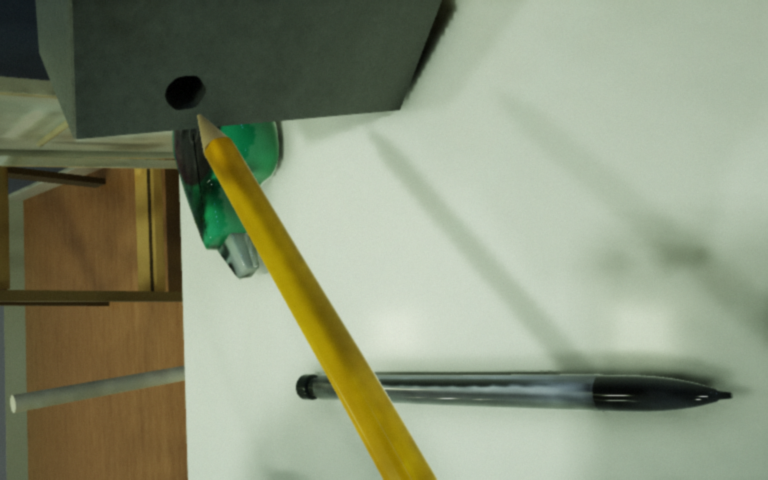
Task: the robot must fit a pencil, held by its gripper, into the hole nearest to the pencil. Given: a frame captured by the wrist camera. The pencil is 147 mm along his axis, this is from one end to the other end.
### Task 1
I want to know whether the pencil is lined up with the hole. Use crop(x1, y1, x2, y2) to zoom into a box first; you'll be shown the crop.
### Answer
crop(110, 0, 300, 190)
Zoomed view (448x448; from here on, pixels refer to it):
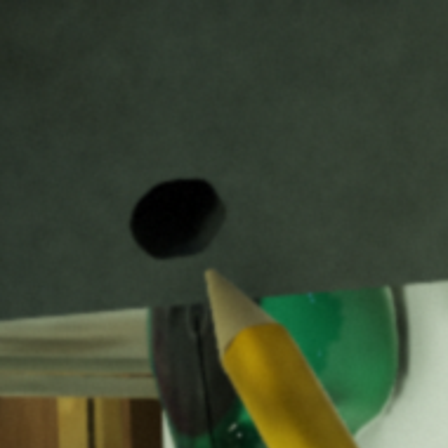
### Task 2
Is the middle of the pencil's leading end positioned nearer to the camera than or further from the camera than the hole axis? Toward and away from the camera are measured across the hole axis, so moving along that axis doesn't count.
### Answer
nearer
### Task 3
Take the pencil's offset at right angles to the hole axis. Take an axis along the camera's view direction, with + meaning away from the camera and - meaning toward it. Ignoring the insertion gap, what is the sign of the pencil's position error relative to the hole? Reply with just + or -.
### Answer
-
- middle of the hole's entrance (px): [179, 219]
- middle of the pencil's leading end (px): [209, 271]
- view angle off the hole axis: 40°
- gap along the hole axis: 12.7 mm
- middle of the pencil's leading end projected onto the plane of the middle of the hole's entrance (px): [166, 196]
